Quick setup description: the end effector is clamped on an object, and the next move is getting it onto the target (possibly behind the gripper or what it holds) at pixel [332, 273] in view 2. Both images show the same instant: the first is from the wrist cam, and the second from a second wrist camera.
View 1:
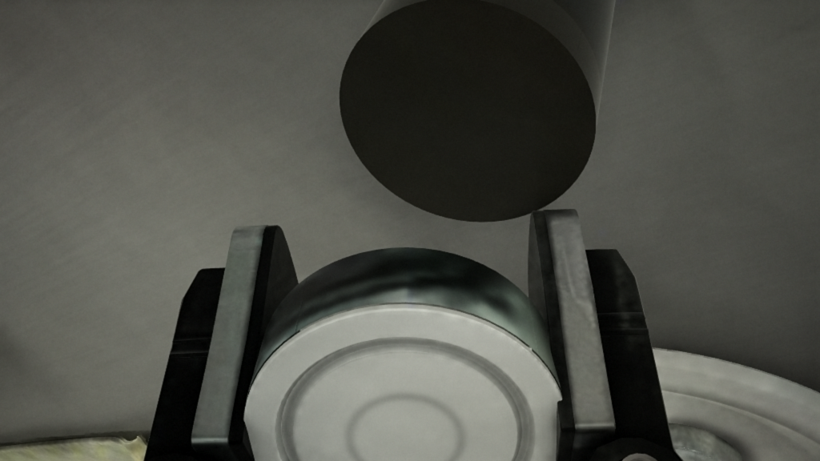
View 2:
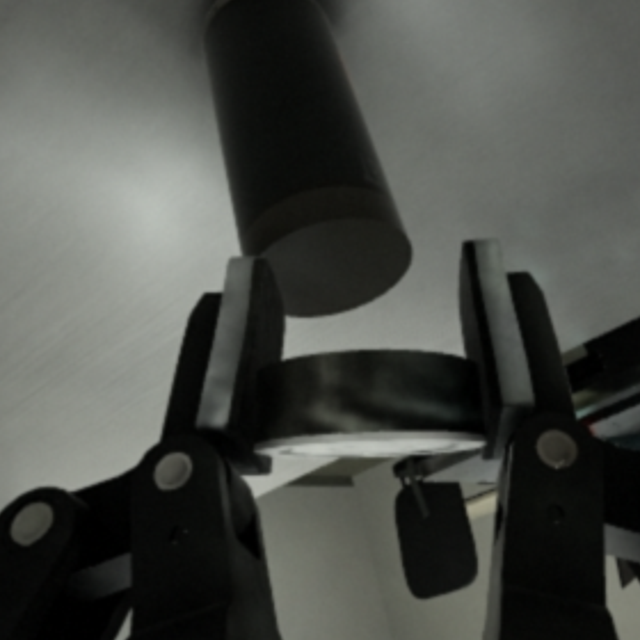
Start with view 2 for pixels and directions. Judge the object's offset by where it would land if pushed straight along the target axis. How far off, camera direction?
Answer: 18.5 mm too close to the camera.

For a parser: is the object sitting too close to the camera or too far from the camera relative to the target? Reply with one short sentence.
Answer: It is too close to the camera.

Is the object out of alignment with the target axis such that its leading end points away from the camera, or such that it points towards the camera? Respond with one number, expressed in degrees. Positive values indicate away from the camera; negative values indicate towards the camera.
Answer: -10

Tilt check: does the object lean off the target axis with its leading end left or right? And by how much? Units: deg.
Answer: Right, 14°

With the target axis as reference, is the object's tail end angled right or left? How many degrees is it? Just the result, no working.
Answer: Left, 14°

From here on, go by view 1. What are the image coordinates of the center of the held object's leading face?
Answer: [407, 372]

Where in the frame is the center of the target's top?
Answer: [463, 121]

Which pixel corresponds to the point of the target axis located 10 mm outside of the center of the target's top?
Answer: [449, 158]

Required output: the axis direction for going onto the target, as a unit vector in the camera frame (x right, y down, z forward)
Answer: [0.25, -0.64, 0.73]

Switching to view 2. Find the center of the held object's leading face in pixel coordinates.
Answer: [369, 377]

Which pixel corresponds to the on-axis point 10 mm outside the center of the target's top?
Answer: [342, 309]

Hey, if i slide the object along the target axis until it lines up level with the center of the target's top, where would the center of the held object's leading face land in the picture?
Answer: [325, 226]

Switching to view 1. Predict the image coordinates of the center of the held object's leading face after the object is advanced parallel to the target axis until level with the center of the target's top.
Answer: [460, 213]
